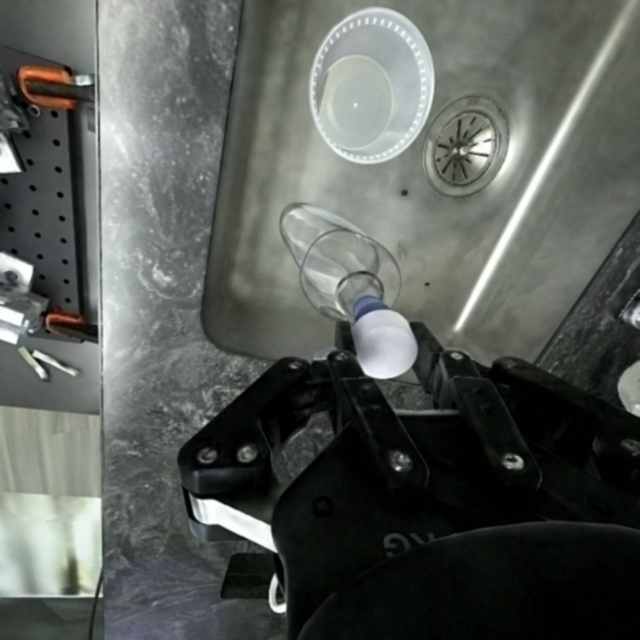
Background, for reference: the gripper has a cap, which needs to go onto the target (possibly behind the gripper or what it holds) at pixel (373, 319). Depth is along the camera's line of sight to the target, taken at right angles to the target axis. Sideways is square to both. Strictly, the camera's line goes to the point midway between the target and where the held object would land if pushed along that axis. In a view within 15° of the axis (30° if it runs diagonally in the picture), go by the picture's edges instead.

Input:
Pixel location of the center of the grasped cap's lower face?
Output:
[380, 335]
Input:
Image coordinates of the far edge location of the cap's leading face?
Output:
[392, 356]
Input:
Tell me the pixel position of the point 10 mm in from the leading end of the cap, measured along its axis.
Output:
[383, 346]
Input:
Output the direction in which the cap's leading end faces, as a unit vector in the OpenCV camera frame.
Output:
[0.00, -0.49, 0.87]
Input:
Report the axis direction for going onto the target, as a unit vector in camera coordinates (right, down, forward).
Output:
[-0.12, -0.46, 0.88]
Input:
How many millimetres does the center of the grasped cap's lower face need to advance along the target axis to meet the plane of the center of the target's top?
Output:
4.9 mm
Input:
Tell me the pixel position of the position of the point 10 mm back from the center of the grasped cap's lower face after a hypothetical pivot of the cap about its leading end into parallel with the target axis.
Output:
[385, 345]
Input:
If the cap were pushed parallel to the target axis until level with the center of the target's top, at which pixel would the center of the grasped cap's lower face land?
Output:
[377, 331]
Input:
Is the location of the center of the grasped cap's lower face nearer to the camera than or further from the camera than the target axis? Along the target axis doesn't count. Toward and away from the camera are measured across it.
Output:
further
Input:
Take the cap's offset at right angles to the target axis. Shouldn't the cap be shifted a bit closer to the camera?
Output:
Yes
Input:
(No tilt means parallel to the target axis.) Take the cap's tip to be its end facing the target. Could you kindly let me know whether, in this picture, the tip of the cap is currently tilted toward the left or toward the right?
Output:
The tip is tilted toward the right.
